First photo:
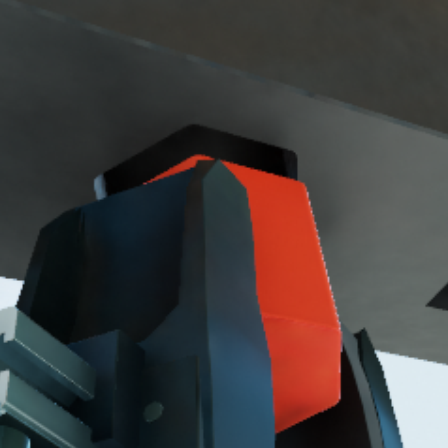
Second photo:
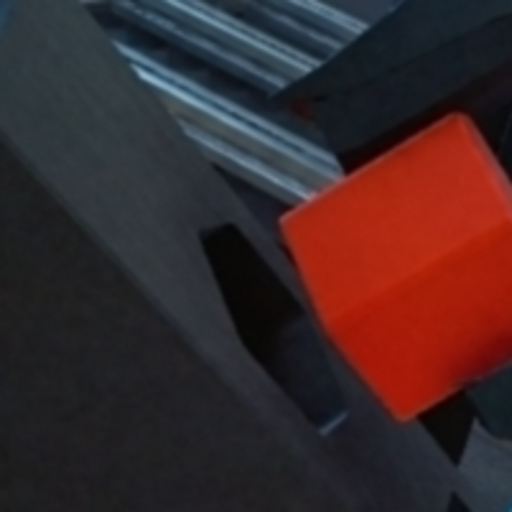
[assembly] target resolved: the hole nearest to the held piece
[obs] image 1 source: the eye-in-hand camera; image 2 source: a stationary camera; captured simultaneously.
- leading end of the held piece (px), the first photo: (206, 236)
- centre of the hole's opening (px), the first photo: (201, 205)
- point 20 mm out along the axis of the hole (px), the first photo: (216, 308)
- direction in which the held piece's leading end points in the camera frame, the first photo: [-0.14, -0.75, 0.65]
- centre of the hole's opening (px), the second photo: (276, 324)
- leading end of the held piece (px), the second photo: (351, 312)
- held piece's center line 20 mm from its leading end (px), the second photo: (479, 237)
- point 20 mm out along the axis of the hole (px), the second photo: (401, 249)
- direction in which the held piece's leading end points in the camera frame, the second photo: [-0.86, 0.50, 0.10]
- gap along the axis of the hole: 10.1 mm
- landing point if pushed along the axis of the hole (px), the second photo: (287, 350)
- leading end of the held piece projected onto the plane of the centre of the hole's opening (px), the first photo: (198, 187)
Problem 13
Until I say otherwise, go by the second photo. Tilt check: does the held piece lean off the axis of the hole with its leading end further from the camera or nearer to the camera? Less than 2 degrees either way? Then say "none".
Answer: none
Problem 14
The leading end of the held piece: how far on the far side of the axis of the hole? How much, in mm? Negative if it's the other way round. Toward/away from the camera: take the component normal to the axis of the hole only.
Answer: -2.3
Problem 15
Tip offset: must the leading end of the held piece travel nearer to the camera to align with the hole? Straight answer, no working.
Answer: no
